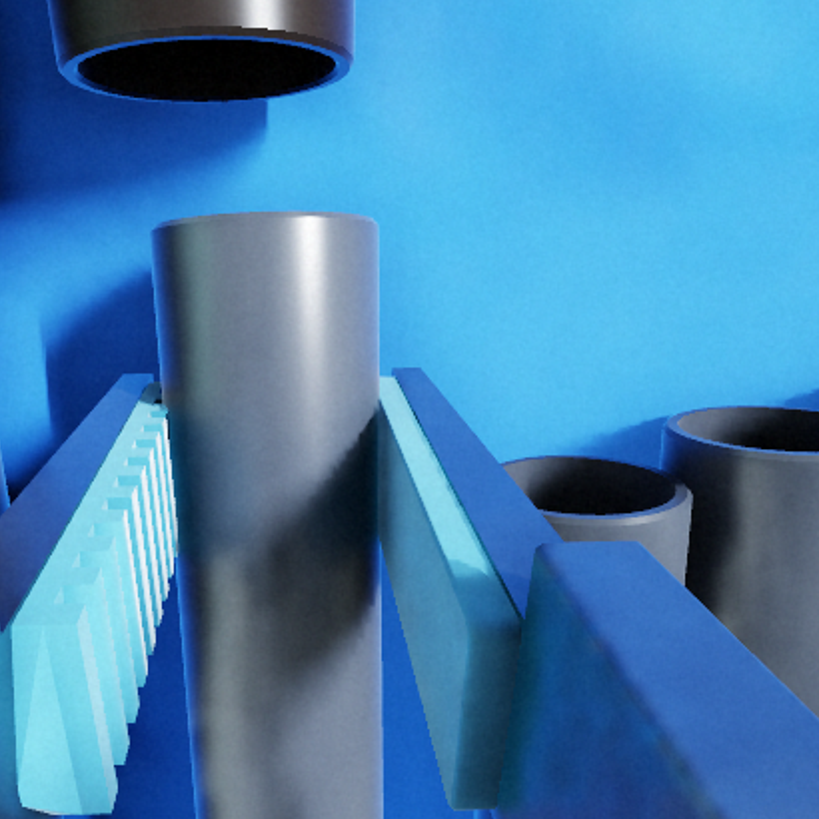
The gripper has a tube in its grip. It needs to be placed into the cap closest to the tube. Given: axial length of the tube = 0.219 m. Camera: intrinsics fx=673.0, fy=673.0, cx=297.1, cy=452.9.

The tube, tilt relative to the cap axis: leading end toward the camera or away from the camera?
away
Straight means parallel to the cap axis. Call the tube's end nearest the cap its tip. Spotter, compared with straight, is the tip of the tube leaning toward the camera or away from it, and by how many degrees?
Away from the camera, 3.9°
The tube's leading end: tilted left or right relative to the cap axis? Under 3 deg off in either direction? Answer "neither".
neither
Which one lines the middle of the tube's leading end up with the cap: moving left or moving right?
left
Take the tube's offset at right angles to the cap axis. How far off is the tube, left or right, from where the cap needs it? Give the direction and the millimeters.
5 mm right
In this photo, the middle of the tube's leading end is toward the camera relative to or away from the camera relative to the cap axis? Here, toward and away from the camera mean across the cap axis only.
away
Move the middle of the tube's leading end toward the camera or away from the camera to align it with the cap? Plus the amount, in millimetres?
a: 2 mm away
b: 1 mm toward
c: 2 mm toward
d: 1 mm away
c
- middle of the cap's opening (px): (209, 73)
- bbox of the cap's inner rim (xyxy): [76, 34, 335, 100]
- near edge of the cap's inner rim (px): (201, 33)
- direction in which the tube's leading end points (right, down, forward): [-0.03, -0.97, -0.22]
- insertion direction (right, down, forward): [-0.04, -0.96, -0.29]
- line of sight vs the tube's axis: 84.0 deg
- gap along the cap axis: 15 mm
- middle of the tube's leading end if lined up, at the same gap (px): (219, 226)
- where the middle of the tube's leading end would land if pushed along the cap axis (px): (256, 76)
